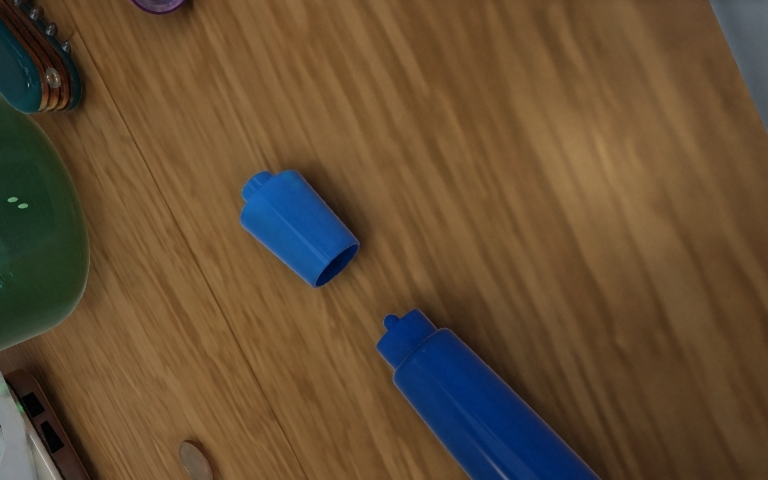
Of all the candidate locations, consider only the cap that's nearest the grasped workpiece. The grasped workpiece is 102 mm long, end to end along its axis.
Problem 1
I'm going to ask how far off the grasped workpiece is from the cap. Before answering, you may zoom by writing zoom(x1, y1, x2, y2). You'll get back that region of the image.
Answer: zoom(210, 160, 490, 440)
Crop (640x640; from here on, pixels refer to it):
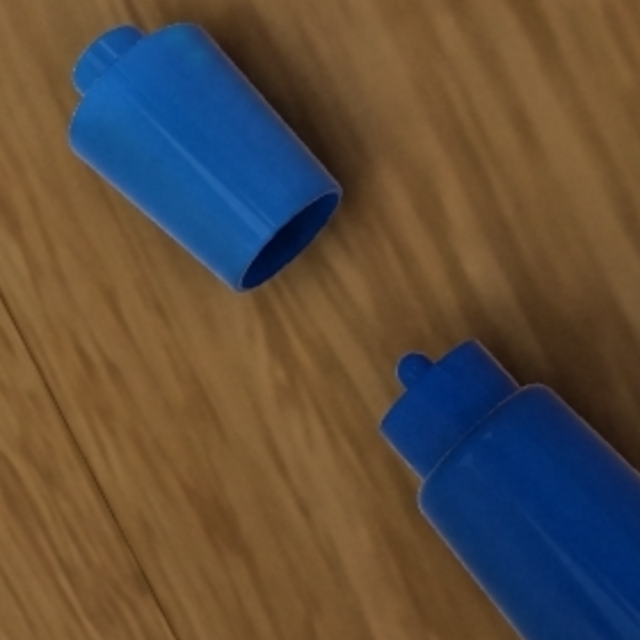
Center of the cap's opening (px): [290, 241]
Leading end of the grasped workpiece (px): [402, 357]
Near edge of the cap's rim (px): [279, 229]
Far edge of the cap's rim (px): [300, 251]
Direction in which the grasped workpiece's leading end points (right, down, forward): [-0.66, -0.67, 0.33]
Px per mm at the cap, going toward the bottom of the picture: 10.4
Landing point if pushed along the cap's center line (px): [288, 243]
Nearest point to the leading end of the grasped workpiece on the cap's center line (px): [404, 354]

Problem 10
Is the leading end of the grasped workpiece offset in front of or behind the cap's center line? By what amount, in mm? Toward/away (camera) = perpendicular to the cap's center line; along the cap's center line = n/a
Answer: 0.0 mm

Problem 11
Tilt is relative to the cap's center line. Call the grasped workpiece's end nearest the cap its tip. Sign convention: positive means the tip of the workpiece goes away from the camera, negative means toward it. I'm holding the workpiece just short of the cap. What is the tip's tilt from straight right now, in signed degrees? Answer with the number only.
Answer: 8

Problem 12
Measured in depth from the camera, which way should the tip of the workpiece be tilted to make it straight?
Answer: Toward the camera
